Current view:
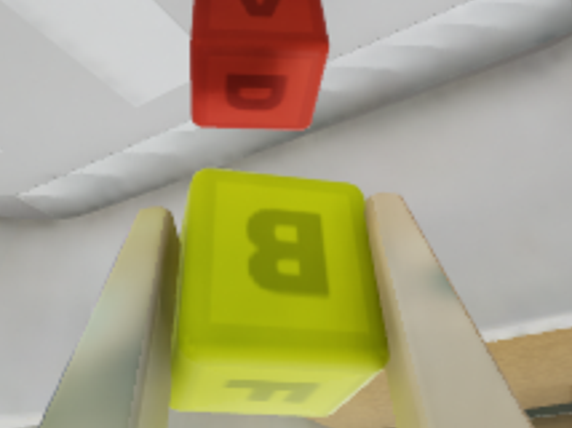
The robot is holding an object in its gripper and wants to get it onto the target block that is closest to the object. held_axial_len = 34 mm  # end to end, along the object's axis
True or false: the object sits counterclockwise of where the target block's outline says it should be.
False.
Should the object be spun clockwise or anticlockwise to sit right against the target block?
anticlockwise
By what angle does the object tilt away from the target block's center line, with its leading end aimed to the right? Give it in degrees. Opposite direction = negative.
+1
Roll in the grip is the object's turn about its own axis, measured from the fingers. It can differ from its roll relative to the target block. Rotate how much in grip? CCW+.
+16°
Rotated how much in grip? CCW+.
-16°
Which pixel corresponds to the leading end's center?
(263, 214)
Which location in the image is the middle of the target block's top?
(256, 92)
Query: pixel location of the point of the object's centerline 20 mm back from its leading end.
(266, 308)
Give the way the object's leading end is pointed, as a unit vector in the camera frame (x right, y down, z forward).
[-0.01, -0.72, 0.70]
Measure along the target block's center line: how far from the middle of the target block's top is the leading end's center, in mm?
34.5 mm
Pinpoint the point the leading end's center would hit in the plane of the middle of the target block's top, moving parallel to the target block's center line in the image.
(258, 95)
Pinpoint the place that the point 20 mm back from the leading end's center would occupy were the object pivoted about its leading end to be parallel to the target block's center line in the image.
(268, 308)
